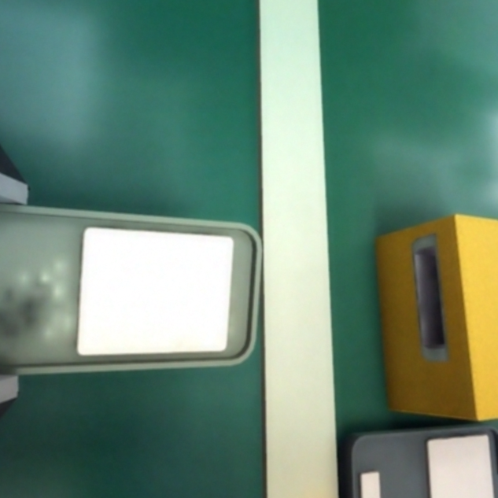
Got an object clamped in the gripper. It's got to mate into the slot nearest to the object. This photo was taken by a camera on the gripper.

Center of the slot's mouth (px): [428, 297]
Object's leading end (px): [252, 293]
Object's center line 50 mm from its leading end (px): [113, 290]
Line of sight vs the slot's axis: 42.0°
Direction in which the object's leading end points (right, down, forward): [0.91, 0.05, 0.41]
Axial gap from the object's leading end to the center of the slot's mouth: 118.0 mm
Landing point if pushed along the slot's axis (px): [469, 299]

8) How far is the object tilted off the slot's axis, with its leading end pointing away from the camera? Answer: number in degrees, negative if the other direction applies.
-4.4

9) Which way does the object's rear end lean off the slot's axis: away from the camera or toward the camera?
Away

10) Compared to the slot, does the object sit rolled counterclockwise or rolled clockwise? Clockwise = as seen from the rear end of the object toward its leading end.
Clockwise

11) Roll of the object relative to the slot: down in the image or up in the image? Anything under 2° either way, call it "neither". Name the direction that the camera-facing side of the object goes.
Down

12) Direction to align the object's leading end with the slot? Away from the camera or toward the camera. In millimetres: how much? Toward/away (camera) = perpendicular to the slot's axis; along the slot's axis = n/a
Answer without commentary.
Away, 24.5 mm

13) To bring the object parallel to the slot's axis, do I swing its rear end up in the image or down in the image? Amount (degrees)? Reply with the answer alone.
Up, 0.5°
